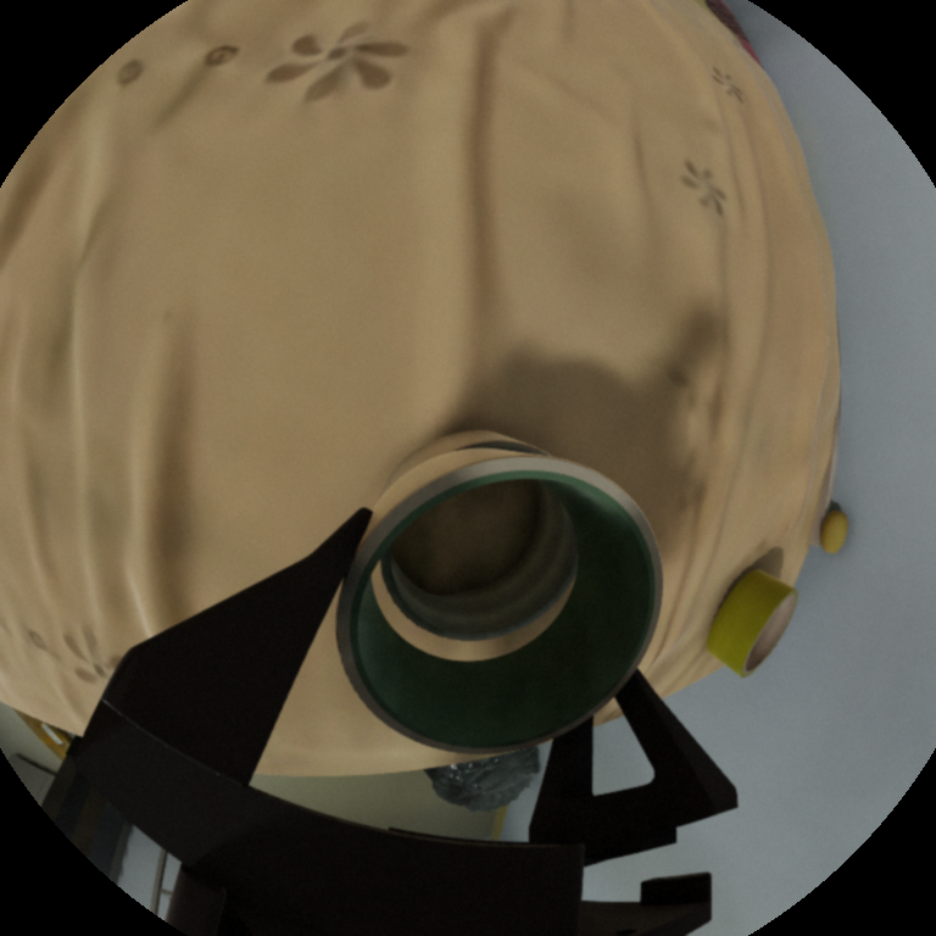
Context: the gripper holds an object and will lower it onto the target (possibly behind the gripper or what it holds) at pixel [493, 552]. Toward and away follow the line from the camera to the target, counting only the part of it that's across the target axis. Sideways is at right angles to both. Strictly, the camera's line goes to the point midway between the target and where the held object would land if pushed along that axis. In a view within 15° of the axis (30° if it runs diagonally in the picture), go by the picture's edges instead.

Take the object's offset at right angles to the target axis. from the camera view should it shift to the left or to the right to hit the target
to the right
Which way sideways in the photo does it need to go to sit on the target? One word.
right
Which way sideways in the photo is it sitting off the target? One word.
left
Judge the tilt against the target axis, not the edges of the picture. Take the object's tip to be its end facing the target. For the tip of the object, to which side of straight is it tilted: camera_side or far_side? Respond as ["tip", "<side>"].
["tip", "far_side"]
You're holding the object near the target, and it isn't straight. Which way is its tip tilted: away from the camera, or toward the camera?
away
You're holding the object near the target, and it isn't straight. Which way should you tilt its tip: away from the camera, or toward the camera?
toward
